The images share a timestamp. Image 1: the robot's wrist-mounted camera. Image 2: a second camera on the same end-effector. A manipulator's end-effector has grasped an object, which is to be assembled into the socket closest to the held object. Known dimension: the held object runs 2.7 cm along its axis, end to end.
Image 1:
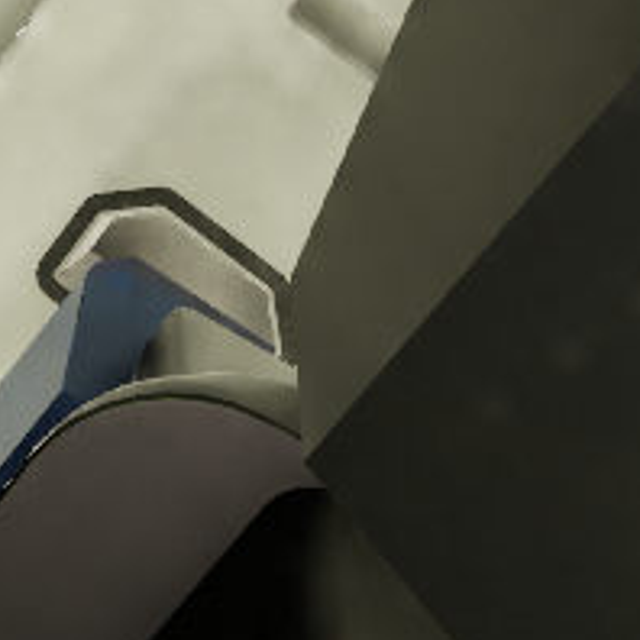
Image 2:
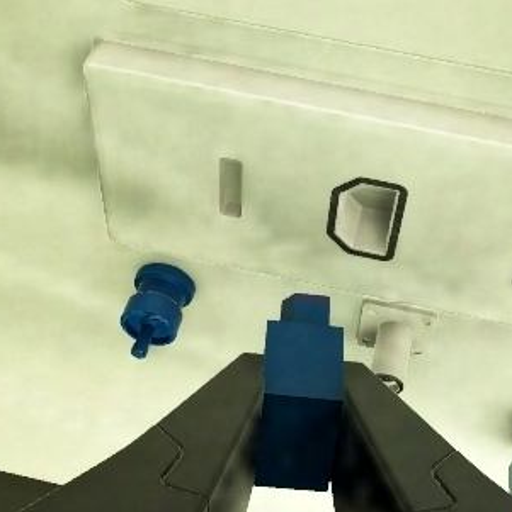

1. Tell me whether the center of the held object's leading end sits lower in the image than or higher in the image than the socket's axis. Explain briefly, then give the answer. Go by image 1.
Leading end at [175, 340], socket at [178, 298]
Gap along the axis ≈ 30.6 mm
Pushed straight in, it lands at [243, 258]
Its miss has a component of 43.0 px up in the image
Scale that way ≈ 11.49 px/mm
Offset = 43.0 / 11.49 = 3.7 mm
Answer: Higher
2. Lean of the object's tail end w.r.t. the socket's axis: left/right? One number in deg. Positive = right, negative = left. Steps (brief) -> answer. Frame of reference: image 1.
Leading end at [175, 340]
10 mm back along its center line: [164, 408]
If it were straight, that would be at [148, 372]
The difference has a component of 14.2 px right
At about 13.91 px/mm, that's 14.2 / 13.91 = 1.0 mm
Its tail end leans asin(1.0 / 10) = 6° that way, so its leading end points left
Answer: +6
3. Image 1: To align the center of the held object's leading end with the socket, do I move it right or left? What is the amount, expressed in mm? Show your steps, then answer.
Leading end at [175, 340], socket at [178, 298]
Gap along the axis ≈ 30.6 mm
Pushed straight in, it lands at [243, 258]
Its miss has a component of 64.3 px right
Scale that way ≈ 11.58 px/mm
Offset = 64.3 / 11.58 = 5.6 mm
Answer: 5.6 mm left
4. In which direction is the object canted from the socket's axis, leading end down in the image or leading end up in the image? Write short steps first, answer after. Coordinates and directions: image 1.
Leading end at [175, 340]
10 mm back along its center line: [164, 408]
If it were straight, that would be at [148, 372]
The difference has a component of 37.1 px down in the image
At about 13.73 px/mm, that's 37.1 / 13.73 = 2.7 mm
Its tail end leans asin(2.7 / 10) = 16° that way, so its leading end points up in the image
Answer: Up
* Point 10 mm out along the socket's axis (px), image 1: [155, 324]
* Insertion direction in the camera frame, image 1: [0.21, -0.20, 0.96]
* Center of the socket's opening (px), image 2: [365, 219]
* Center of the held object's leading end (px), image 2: [301, 330]
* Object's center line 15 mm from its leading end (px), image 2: [298, 391]
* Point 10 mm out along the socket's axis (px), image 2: [356, 257]
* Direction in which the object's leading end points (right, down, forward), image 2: [0.03, -0.61, 0.79]
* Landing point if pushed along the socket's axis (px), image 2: [334, 205]
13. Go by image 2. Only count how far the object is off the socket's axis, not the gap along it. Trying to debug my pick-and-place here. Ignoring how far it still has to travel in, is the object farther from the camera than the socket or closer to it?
Closer
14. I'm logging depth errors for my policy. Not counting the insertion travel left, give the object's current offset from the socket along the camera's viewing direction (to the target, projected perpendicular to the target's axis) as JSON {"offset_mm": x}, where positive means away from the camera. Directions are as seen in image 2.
{"offset_mm": -1.9}
